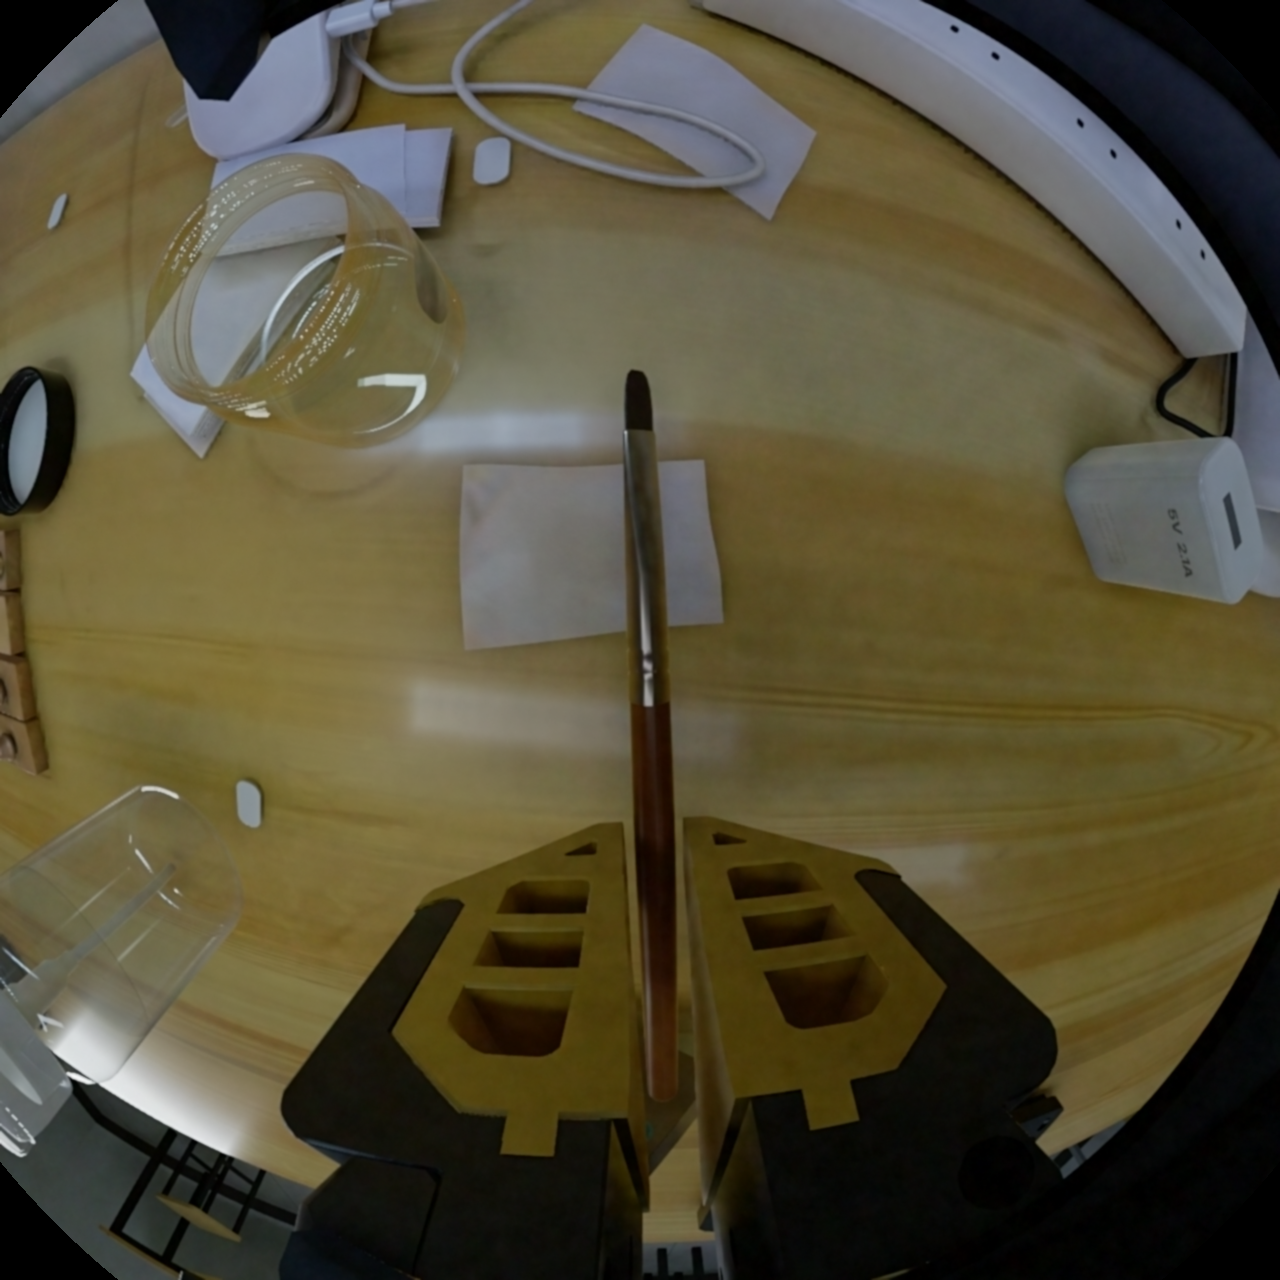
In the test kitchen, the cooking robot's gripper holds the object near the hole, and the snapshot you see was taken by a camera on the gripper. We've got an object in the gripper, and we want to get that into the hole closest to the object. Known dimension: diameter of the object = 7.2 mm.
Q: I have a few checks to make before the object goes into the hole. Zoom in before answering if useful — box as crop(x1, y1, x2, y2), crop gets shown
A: crop(570, 990, 740, 1160)
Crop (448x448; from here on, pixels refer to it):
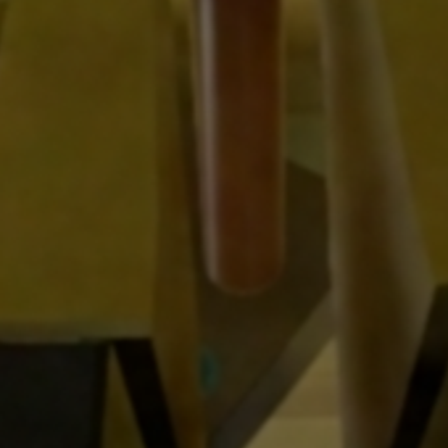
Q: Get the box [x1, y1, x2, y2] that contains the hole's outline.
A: [129, 339, 212, 403]
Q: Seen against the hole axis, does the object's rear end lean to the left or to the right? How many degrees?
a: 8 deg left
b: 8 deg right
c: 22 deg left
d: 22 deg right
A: a
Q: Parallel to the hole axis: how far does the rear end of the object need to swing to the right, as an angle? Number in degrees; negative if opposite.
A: 8
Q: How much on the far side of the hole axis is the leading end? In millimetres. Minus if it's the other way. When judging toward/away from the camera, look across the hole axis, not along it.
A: 3
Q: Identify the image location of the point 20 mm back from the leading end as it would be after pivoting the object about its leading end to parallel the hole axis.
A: [277, 156]
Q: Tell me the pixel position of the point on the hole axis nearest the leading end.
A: [193, 282]
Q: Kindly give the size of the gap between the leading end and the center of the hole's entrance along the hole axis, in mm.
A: 19
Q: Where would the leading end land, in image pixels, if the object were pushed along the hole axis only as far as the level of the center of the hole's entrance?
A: [218, 361]
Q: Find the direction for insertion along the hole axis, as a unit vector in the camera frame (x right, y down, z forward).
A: [-0.12, 0.97, 0.20]
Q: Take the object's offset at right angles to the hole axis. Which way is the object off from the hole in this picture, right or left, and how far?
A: Right, 4 mm
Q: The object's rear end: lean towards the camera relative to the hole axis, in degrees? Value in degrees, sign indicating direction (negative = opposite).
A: 5
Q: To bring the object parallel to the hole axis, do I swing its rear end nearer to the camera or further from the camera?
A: Further
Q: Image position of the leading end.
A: [244, 272]
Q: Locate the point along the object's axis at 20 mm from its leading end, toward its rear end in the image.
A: [241, 165]
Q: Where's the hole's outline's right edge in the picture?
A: [211, 379]
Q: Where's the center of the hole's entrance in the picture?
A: [171, 370]
